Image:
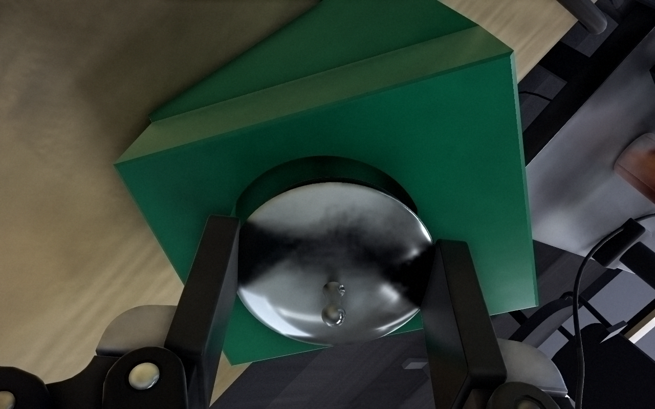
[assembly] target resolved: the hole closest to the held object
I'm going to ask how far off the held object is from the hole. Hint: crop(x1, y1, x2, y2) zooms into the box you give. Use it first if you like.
crop(180, 10, 560, 390)
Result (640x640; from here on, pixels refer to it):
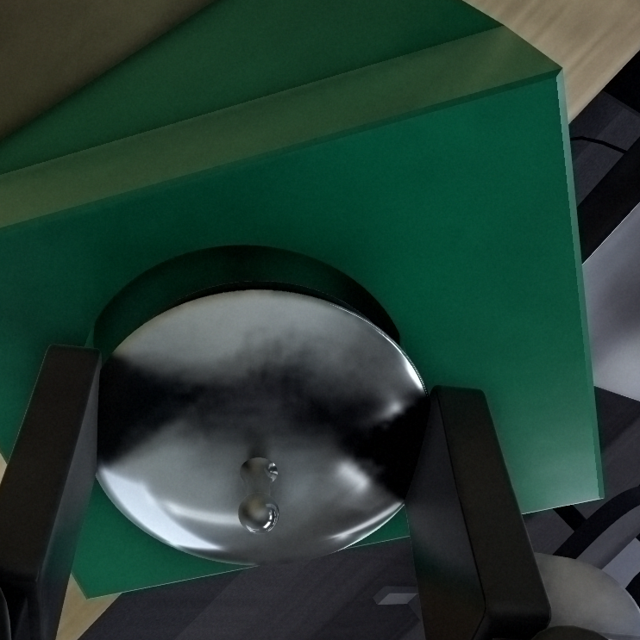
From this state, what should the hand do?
Move the held object 2 mm left and 3 mm away from the camera. Then slide it straight in.
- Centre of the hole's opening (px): (244, 394)
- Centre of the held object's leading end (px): (258, 411)
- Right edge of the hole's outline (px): (409, 399)
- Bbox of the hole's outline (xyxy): [80, 244, 409, 515]
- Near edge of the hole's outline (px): (247, 245)
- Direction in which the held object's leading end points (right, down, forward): [0.01, -0.52, 0.85]
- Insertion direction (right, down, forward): [0.02, -0.51, 0.86]
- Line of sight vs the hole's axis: 36 deg
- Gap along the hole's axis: 8 mm
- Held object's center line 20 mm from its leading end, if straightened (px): (257, 502)
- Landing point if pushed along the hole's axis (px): (259, 380)
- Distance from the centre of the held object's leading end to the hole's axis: 4 mm
